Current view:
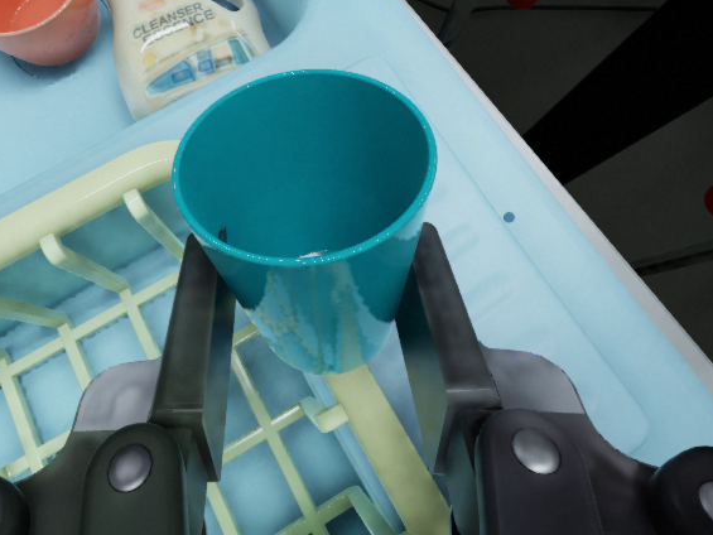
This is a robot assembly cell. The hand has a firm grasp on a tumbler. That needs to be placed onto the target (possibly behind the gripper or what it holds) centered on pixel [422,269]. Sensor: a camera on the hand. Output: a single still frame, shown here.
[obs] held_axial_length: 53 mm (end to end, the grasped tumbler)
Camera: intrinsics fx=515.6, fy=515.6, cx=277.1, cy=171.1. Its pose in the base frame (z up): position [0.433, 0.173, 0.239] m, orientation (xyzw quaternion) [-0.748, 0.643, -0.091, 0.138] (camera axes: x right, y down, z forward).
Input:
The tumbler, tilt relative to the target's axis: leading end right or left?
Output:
right
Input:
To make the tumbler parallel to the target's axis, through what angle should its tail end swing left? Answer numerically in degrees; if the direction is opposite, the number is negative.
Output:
-6
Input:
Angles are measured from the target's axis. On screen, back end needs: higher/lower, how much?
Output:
Lower, 23°
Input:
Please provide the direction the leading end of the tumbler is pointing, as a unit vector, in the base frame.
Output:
[-0.36, -0.17, -0.92]
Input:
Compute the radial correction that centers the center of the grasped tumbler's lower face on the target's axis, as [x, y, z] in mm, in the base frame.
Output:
[15.0, -24.1, 0.0]
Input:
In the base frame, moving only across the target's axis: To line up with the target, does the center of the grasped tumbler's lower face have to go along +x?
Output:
yes
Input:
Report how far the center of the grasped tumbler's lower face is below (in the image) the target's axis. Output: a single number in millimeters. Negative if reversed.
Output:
11.0
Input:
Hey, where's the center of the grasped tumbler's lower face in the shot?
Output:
(325, 309)
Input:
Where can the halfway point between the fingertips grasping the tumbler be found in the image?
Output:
(309, 253)
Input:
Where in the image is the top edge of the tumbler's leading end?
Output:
(325, 252)
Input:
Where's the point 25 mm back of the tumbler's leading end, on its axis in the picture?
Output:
(316, 249)
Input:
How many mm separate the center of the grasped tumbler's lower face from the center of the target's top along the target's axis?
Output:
14.2 mm
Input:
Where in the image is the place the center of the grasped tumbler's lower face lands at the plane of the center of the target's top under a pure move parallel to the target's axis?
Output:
(323, 313)
